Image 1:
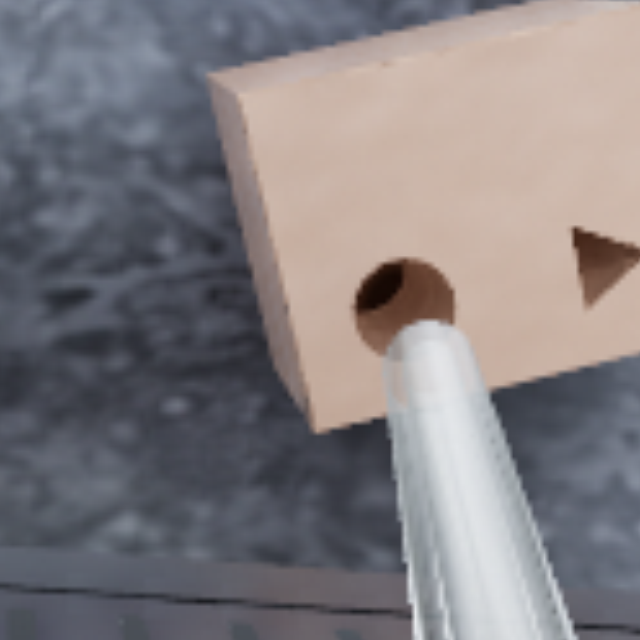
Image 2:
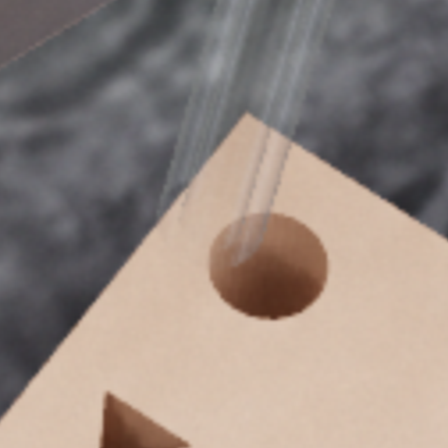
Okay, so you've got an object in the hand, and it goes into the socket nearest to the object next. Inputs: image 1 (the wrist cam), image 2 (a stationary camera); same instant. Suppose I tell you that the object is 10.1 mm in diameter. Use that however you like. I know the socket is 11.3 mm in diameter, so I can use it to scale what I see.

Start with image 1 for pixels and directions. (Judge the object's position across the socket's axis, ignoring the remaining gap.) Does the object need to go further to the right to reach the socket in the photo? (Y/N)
N
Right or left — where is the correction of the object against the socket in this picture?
Left
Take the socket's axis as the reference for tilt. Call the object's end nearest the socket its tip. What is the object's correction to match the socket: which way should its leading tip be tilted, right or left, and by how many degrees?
Left, 8 degrees
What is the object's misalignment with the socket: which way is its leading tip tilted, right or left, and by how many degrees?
Right, 8 degrees
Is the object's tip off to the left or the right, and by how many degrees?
The right, 8°
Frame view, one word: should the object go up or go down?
up
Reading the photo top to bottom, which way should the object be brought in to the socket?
Toward the top
